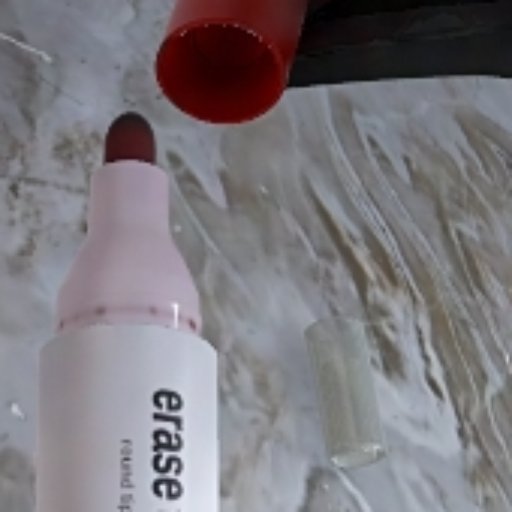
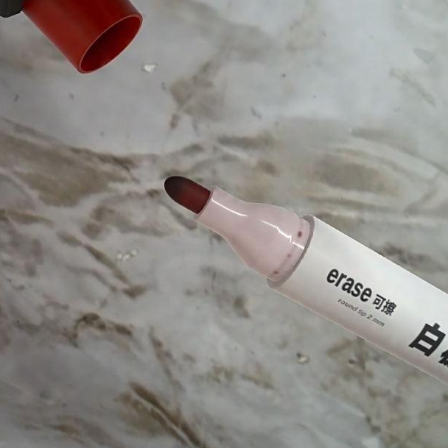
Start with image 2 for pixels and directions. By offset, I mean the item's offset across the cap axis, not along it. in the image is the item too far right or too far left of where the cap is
too far left

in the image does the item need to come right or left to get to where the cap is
right

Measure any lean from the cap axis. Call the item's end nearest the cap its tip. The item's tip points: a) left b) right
a

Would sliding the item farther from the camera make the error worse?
No

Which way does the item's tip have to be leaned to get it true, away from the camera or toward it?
Away

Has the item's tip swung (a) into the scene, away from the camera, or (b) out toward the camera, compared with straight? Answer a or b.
b
